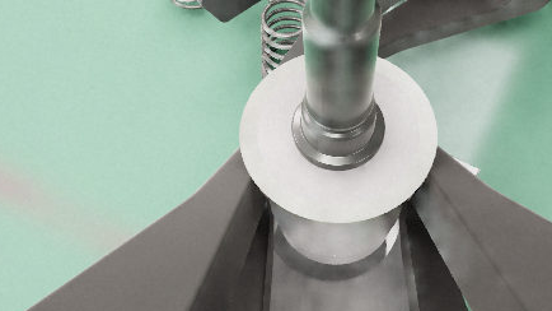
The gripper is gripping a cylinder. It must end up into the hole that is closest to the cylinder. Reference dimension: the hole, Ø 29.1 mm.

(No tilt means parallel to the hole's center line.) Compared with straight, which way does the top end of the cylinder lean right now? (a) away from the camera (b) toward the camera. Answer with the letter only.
a
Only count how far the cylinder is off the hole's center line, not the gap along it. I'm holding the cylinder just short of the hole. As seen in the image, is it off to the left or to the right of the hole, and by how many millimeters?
To the right, 0.7 mm
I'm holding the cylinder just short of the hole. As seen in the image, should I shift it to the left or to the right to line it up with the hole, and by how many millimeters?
To the left, 0.7 mm
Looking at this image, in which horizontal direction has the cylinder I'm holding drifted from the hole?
To the right.
